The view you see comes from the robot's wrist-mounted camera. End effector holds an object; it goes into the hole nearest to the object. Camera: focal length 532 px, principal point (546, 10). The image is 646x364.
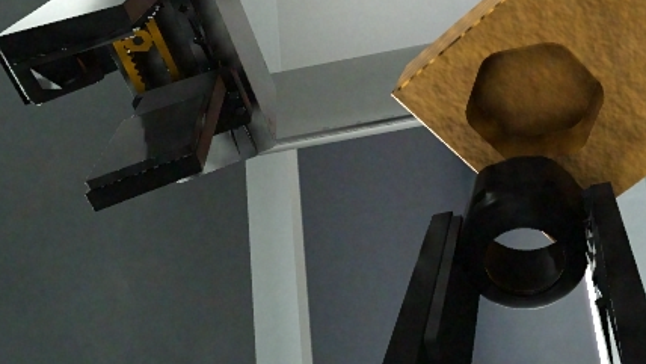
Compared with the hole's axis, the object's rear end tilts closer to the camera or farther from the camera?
closer
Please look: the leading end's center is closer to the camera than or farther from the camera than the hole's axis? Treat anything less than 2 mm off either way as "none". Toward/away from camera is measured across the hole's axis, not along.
farther
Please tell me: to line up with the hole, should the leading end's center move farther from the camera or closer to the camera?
closer
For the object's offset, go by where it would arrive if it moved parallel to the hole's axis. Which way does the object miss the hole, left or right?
left
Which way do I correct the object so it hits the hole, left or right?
right
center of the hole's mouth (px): (534, 105)
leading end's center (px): (526, 206)
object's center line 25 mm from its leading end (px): (524, 260)
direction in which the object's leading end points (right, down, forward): [-0.02, -0.27, 0.96]
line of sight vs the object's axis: 36 deg
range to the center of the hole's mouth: 17.7 cm
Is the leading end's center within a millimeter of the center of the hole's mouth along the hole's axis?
no
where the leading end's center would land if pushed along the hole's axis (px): (526, 185)
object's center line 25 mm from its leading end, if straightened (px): (524, 265)
